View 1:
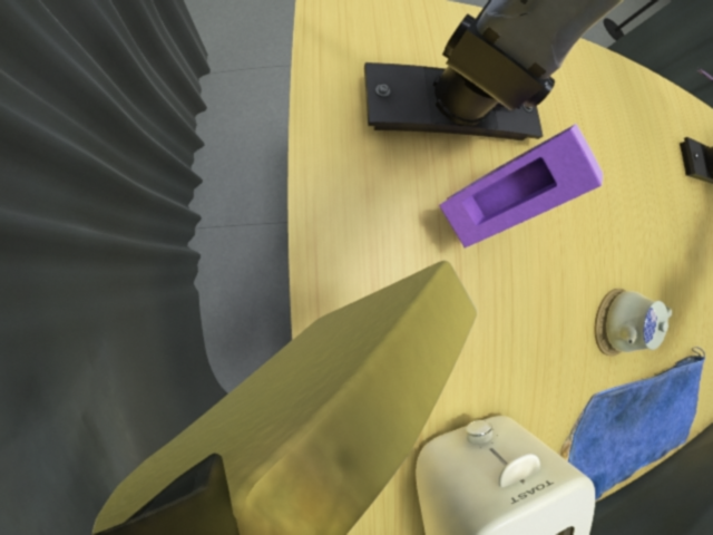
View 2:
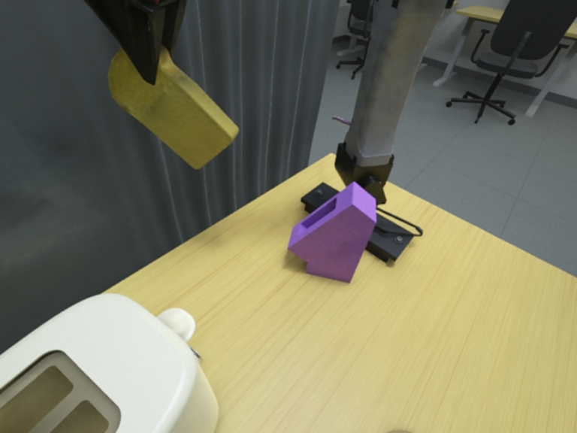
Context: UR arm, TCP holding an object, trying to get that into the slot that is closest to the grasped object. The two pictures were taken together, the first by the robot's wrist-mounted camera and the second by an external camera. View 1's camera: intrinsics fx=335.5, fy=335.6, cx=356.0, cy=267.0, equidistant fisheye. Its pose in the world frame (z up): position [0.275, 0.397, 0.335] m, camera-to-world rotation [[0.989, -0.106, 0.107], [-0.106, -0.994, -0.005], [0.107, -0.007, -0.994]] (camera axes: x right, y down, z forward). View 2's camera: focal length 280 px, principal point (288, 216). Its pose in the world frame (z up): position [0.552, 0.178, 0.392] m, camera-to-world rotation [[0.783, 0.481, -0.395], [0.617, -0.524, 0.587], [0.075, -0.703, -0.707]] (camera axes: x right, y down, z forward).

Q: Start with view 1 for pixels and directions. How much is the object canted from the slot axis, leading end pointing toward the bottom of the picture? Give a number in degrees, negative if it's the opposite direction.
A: 7
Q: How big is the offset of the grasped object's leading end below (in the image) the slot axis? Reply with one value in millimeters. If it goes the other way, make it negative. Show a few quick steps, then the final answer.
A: Leading end at (388, 313), slot at (507, 193)
Gap along the axis ≈ 161.9 mm
Pushed straight in, it lands at (504, 200)
Its miss has a component of 7.8 px toward the bottom of the picture
Scale that way ≈ 1.16 px/mm
Offset = 7.8 / 1.16 = 6.7 mm
=> 6.7
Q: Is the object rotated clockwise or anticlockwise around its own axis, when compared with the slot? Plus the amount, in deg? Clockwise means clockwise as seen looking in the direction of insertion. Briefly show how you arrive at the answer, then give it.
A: Across its leading end, its midline runs from (374, 291) to (402, 335)
Matched to the slot, that would run from (374, 291) to (402, 335)
So it's rolled about 0°
=> 0 degrees
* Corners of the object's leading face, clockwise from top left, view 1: (321, 315), (446, 257), (476, 309), (347, 353)
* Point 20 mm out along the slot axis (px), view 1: (499, 200)
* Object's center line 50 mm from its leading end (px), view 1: (322, 387)
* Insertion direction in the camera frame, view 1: [0.64, -0.45, 0.62]
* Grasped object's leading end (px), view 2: (218, 151)
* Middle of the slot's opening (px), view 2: (316, 217)
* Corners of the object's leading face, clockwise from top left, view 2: (205, 160), (239, 131), (233, 141), (197, 170)
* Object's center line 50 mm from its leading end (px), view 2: (186, 121)
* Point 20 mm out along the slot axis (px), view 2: (305, 209)
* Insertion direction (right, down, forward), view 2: [0.78, 0.54, 0.31]
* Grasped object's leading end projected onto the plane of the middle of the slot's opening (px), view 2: (313, 220)
